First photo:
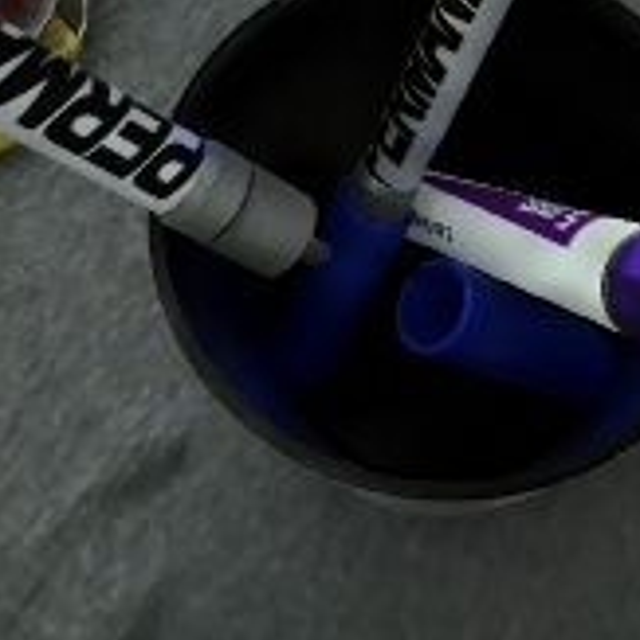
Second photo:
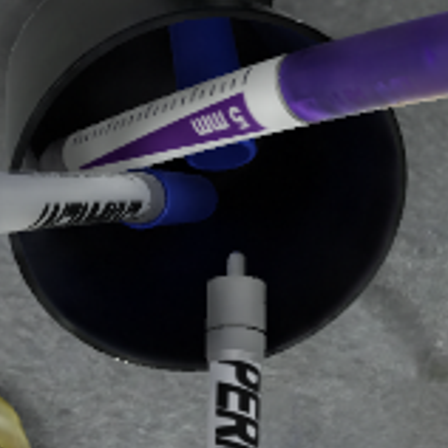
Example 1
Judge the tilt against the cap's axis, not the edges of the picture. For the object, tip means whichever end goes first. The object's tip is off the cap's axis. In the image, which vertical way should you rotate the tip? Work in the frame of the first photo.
Up
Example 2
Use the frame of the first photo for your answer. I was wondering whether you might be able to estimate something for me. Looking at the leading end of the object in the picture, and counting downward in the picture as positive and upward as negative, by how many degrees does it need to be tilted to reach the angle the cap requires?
-6°
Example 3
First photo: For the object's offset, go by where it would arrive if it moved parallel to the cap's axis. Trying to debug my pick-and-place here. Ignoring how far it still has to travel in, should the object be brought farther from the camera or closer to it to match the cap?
Farther
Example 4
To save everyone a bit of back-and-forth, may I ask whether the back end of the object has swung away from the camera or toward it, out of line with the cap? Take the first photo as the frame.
Away
